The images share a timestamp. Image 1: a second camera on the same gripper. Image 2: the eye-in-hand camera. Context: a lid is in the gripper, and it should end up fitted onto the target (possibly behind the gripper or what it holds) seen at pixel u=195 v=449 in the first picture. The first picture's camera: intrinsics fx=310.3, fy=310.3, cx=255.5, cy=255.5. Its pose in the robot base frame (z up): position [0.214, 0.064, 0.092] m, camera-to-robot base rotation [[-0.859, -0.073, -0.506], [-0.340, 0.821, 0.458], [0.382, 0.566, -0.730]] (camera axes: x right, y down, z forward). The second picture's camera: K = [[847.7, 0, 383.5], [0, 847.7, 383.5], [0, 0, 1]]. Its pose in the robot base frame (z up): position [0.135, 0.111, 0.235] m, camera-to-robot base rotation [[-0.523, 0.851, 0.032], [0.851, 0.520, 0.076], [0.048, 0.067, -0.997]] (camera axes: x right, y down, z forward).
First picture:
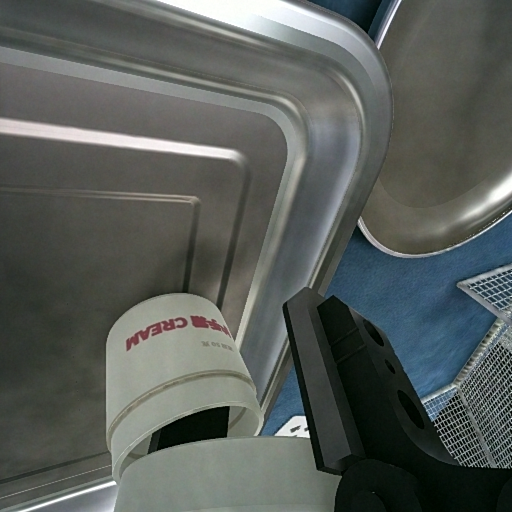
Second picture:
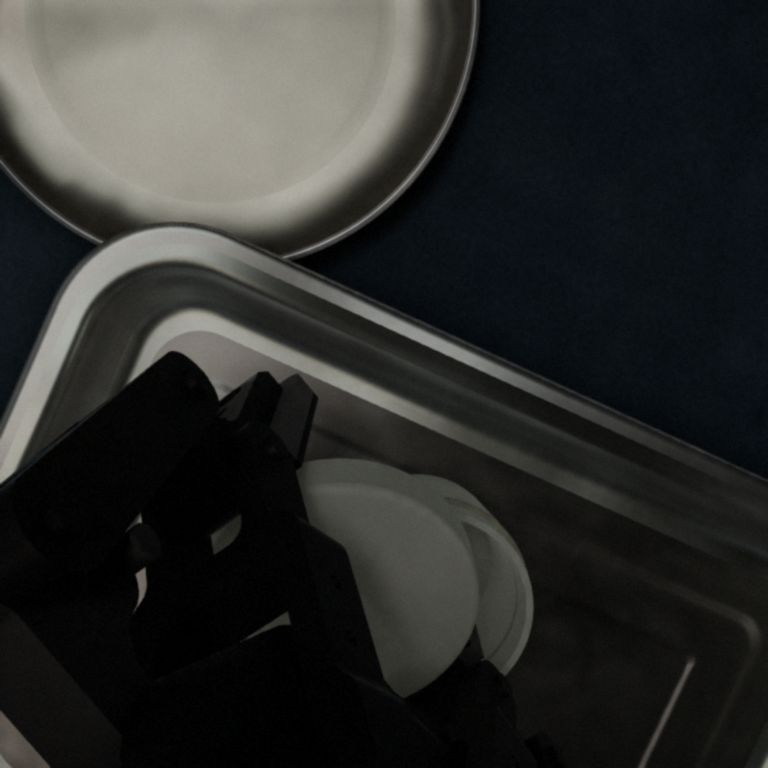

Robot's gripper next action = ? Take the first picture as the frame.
Swing the lid's tail end 20° right and 4° to the near side, pivoting on its leading end. Move the lid 11 mm left and 23 mm to the far side. Then slide it straight on.
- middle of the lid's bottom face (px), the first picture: [250, 478]
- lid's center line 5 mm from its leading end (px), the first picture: [250, 507]
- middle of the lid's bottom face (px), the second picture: [339, 574]
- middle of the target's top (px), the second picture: [434, 609]
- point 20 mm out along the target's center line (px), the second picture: [444, 642]
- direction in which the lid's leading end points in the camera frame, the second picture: [-0.06, -0.41, 0.91]
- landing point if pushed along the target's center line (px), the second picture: [339, 548]
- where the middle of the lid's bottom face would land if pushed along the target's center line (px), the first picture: [222, 397]
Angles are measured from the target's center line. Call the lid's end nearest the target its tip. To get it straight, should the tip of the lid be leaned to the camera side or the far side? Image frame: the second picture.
Lean it 20° to the far side.
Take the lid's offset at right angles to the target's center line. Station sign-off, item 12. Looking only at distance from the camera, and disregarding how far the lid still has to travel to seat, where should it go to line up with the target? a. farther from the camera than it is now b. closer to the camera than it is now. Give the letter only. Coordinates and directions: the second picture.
a
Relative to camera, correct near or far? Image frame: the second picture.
Far
